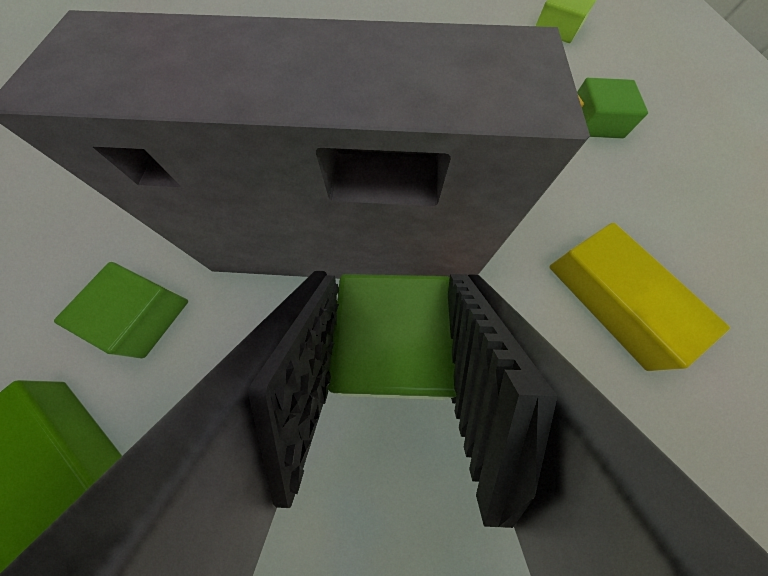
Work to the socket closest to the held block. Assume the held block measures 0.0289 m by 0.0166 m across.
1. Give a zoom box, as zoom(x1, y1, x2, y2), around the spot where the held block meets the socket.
zoom(260, 60, 600, 400)
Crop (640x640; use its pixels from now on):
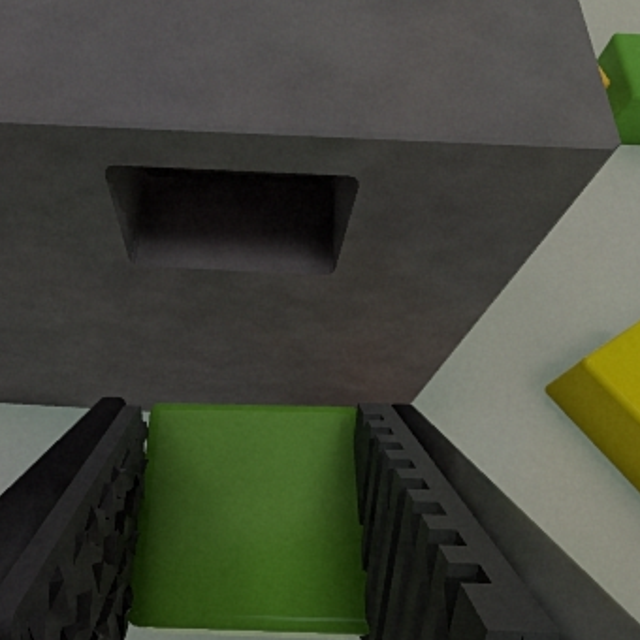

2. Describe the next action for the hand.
Swing the held block's rear end 4 deg away from the camera, pivoting on its leading end. Shift the held block 4.9 mm left and 19.2 mm toward the camera. Then push it straight in.
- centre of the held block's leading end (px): (254, 427)
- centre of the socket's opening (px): (231, 226)
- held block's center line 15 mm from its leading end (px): (252, 525)
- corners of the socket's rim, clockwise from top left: (101, 164), (361, 176), (333, 275), (130, 265)
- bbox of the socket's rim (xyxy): [101, 164, 361, 275]
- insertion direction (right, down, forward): [0.06, -0.93, 0.36]
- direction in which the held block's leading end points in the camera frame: [0.03, -0.91, 0.42]
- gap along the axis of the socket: 20.0 mm
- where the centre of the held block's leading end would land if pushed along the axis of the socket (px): (259, 314)
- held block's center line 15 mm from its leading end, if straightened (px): (248, 526)
